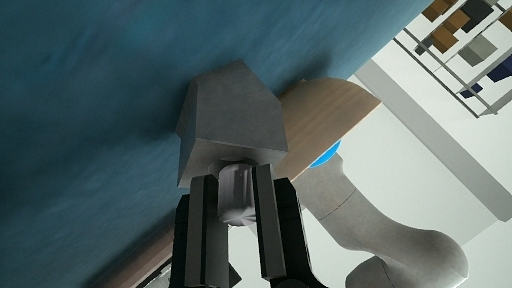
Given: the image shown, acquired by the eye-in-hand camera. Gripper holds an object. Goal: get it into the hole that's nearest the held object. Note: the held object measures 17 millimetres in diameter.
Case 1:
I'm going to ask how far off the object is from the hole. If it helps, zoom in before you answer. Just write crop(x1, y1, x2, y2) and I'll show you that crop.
crop(180, 100, 310, 230)
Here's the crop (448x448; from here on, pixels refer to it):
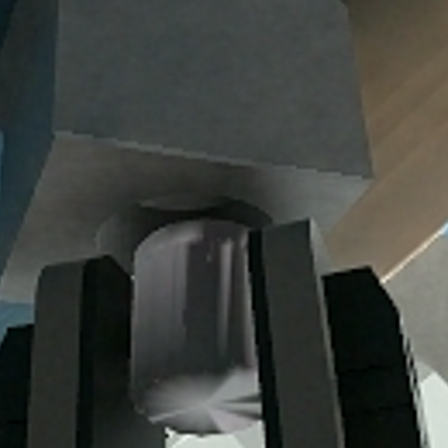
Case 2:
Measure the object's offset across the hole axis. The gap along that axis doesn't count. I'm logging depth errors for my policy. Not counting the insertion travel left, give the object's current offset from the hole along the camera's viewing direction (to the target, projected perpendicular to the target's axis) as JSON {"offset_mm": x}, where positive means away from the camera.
{"offset_mm": -3.3}
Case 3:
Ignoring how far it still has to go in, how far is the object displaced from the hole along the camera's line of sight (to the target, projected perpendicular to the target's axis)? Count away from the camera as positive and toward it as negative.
-3.3 mm
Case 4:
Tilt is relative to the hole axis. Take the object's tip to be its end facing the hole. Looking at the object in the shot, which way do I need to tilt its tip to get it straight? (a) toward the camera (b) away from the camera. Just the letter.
a
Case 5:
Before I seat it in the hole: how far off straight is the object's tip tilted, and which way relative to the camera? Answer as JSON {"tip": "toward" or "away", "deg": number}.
{"tip": "away", "deg": 10.0}
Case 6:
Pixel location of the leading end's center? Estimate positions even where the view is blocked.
[207, 265]
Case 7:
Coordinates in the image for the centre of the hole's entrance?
[188, 240]
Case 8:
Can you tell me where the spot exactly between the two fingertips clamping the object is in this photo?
[202, 334]
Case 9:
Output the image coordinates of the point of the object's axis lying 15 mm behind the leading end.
[204, 379]
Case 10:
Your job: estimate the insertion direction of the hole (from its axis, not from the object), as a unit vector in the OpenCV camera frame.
[-0.07, -0.83, 0.55]
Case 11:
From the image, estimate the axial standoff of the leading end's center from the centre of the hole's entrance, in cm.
0.52 cm
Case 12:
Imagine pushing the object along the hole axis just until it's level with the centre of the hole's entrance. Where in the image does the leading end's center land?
[205, 226]
